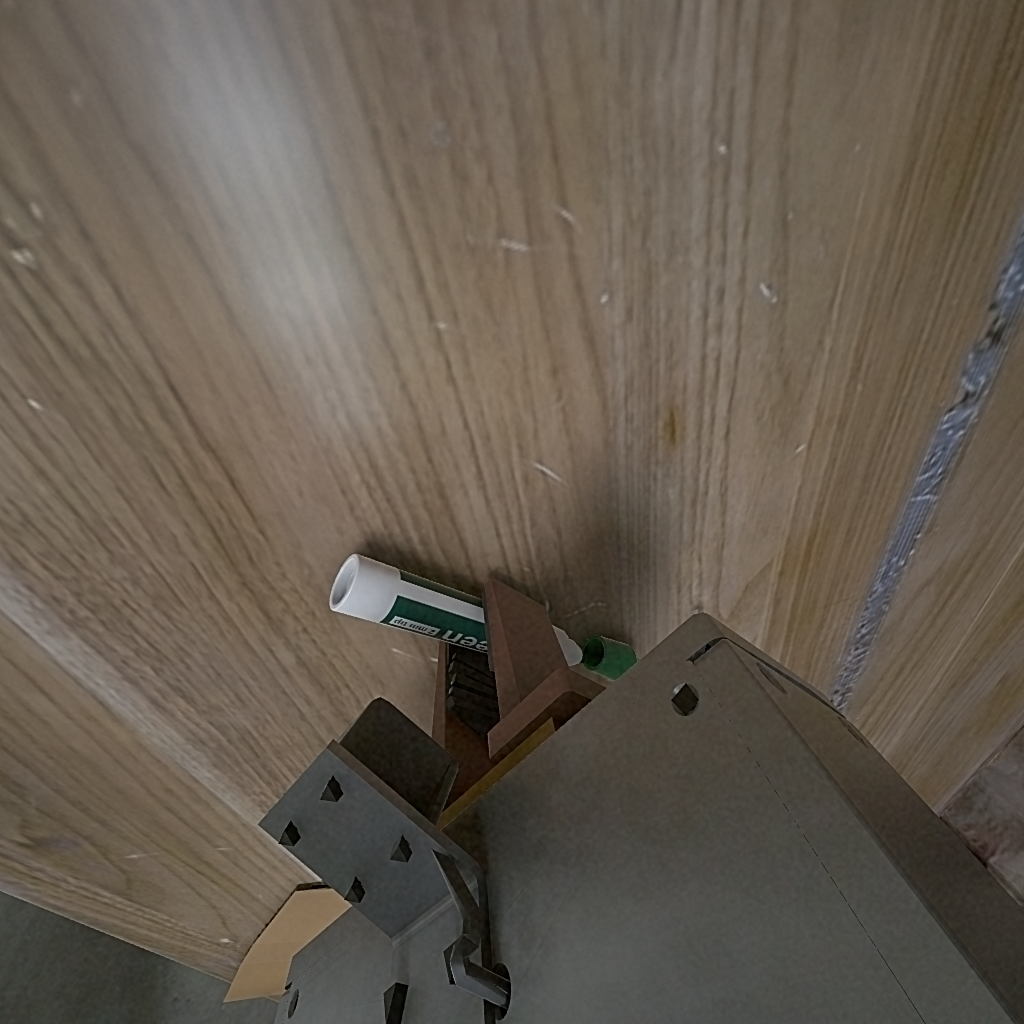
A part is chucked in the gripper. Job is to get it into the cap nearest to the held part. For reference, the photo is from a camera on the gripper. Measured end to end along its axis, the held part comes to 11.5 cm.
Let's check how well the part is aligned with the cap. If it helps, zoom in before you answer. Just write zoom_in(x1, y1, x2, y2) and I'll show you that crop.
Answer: zoom_in(540, 610, 640, 710)
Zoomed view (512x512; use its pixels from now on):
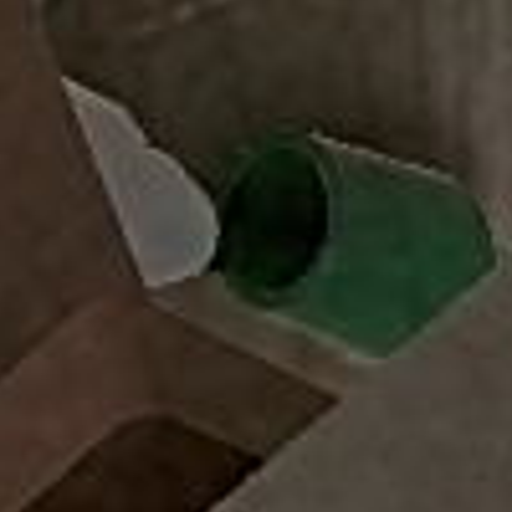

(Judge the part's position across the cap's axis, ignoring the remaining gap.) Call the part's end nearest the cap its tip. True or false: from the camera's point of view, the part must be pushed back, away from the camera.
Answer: False

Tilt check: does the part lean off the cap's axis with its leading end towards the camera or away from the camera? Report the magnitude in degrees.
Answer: 6° away

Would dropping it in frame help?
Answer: No

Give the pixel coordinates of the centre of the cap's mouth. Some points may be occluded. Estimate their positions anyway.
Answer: (273, 218)

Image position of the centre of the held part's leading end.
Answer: (238, 251)

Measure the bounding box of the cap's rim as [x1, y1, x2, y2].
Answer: [222, 147, 327, 291]

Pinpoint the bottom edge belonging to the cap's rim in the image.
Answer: (254, 288)

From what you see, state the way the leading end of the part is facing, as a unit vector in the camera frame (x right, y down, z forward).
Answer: [0.74, 0.40, 0.55]

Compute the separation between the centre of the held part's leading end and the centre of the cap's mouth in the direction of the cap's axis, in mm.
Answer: 1.3

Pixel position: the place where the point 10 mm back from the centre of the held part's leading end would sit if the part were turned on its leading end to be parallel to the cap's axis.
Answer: (156, 222)

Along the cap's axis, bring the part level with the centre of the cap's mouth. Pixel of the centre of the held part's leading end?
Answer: (249, 254)

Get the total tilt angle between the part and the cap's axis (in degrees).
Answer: 6
